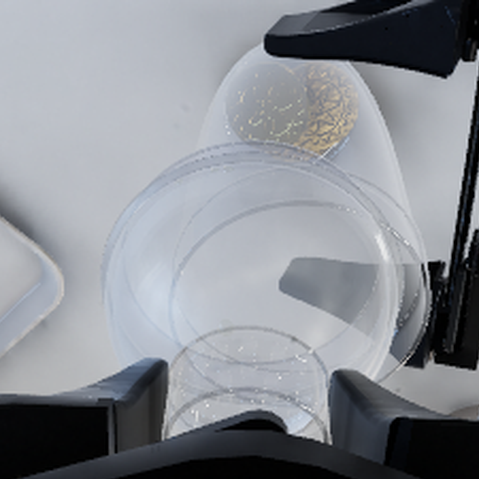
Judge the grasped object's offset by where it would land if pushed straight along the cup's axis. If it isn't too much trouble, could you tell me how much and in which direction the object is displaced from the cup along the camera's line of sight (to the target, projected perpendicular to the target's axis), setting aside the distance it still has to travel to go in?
22 mm toward the camera
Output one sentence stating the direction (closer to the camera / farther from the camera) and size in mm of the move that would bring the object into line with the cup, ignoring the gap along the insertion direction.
Move it 22 mm farther from the camera.
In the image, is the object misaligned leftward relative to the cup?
Yes
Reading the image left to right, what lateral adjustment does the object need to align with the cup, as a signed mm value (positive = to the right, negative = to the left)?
+14 mm
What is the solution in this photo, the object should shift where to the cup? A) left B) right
B
